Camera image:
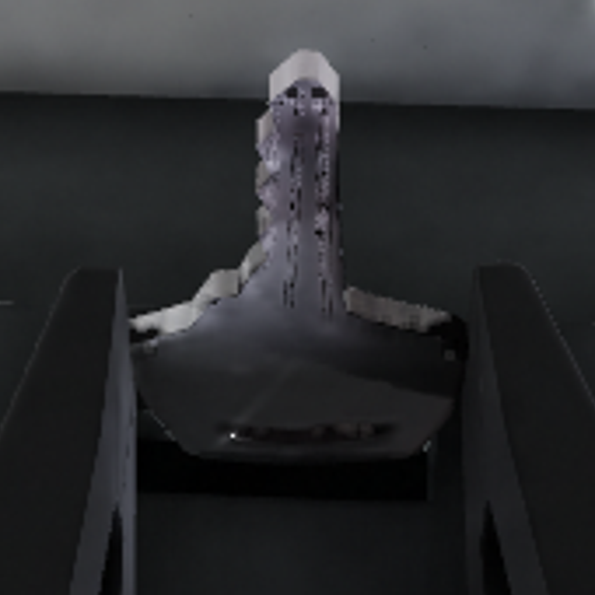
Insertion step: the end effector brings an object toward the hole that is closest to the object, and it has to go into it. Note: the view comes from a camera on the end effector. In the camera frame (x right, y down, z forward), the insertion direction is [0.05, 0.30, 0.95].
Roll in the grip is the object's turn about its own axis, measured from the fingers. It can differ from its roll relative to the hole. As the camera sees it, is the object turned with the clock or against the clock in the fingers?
with
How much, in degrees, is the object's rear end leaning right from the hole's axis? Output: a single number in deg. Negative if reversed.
+2
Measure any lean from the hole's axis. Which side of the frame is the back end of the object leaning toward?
Right
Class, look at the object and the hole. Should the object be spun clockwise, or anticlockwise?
clockwise
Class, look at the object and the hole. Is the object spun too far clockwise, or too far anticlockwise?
anticlockwise
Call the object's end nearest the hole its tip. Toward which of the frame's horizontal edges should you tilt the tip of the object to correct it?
Toward the top edge
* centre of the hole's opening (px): [258, 455]
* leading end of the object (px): [297, 452]
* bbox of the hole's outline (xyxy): [80, 408, 436, 504]
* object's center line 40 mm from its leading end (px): [305, 132]
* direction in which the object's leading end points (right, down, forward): [0.02, 0.57, 0.82]
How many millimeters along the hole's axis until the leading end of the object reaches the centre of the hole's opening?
Unclear when looking along the axis: probably 0 to 12 mm. A side view would help.
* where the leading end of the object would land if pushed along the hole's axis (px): [298, 456]
